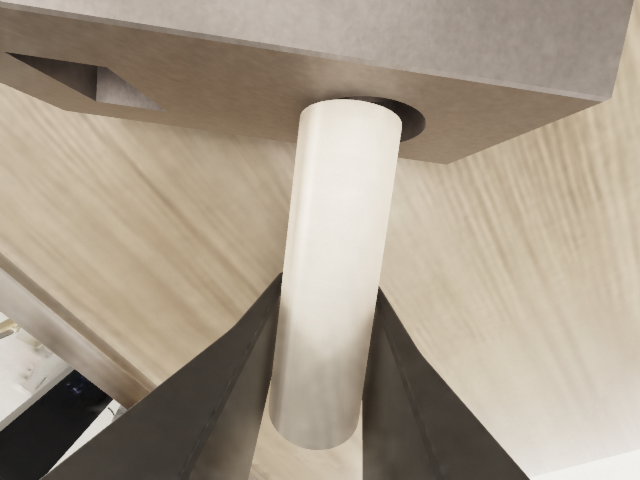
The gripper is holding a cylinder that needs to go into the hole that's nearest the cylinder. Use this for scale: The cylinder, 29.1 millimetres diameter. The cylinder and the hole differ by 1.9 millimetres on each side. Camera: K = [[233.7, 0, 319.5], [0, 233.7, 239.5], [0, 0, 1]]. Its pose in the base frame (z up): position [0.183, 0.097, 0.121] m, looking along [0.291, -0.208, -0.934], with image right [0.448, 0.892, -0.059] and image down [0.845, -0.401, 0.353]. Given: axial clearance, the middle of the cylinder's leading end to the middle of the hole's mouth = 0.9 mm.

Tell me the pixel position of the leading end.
(349, 125)

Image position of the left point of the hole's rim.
(311, 121)

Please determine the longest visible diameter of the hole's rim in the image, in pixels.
114 px

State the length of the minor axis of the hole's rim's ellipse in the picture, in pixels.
48 px

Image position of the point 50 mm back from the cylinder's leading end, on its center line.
(328, 291)

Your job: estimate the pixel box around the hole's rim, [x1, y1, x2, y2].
[311, 96, 425, 144]

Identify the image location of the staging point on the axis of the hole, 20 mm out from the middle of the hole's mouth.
(356, 193)

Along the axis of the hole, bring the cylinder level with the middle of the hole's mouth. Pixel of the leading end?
(350, 121)

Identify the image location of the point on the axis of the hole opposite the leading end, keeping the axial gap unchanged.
(365, 129)

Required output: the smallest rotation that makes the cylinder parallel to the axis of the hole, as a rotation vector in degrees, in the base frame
[0, 0, 0]

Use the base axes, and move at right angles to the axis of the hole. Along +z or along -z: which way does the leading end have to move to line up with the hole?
-z

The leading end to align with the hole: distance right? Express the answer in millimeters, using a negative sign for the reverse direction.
+4.7

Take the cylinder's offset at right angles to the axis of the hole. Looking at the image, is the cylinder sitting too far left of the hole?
Yes

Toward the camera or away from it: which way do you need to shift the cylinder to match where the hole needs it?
Away

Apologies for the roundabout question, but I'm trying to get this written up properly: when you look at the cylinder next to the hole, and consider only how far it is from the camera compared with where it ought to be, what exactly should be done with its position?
Move it farther from the camera

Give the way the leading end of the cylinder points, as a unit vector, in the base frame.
[-0.81, 0.52, -0.27]

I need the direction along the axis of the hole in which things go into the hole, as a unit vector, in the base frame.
[-0.80, 0.53, -0.27]
